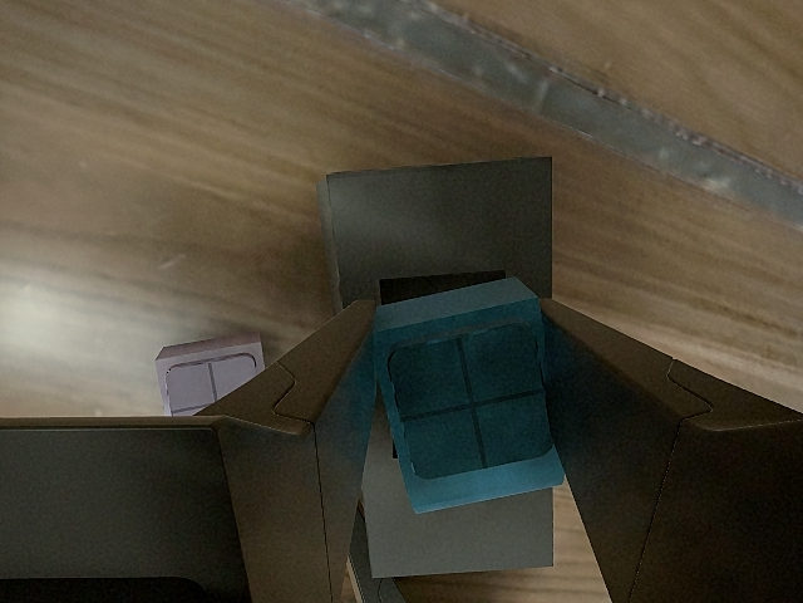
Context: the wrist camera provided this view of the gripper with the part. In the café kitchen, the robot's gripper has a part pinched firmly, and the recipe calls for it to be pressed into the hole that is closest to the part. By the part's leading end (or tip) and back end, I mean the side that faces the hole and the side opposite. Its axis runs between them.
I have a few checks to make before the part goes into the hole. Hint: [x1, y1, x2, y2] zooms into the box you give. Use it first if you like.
[260, 160, 660, 560]
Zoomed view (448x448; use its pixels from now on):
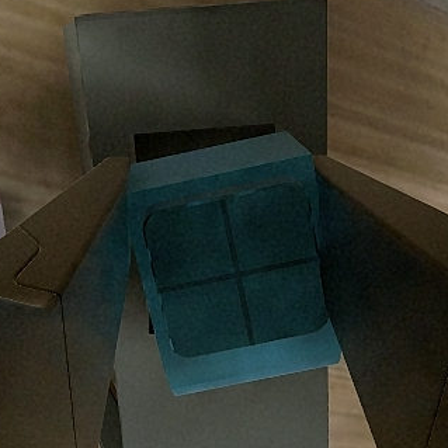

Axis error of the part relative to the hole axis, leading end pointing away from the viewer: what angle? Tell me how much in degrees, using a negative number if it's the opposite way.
2

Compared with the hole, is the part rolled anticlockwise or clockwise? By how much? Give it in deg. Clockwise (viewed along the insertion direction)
anticlockwise, 8 deg

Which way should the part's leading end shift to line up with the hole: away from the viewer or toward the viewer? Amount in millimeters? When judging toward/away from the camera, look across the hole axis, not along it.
away, 3 mm

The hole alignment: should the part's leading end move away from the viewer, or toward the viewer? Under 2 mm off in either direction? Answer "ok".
away

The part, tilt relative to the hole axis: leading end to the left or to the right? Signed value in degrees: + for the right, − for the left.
-1

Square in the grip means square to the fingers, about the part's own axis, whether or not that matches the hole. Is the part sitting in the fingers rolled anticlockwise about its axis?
yes
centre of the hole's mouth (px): [213, 233]
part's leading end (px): [229, 260]
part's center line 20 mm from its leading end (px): [243, 307]
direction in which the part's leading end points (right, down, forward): [-0.01, -0.24, 0.97]
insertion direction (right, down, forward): [0.00, -0.27, 0.96]
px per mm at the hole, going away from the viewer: 3.9
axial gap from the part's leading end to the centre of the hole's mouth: 21 mm
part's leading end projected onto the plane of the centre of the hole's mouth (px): [218, 220]
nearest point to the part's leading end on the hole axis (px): [223, 275]
